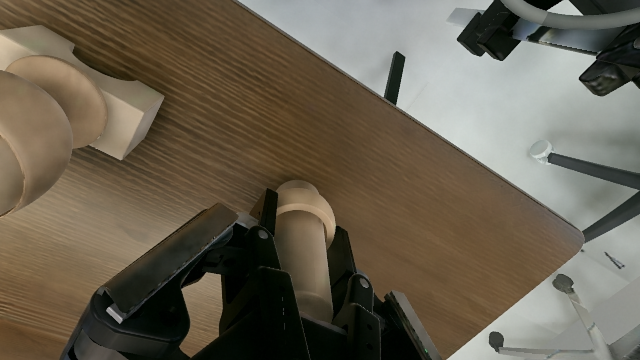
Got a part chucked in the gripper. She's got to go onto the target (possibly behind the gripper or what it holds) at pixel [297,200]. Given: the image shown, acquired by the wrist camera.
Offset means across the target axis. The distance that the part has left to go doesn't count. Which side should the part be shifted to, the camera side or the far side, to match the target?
The far side, 1.9 mm.
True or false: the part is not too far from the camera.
True
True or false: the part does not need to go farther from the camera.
False
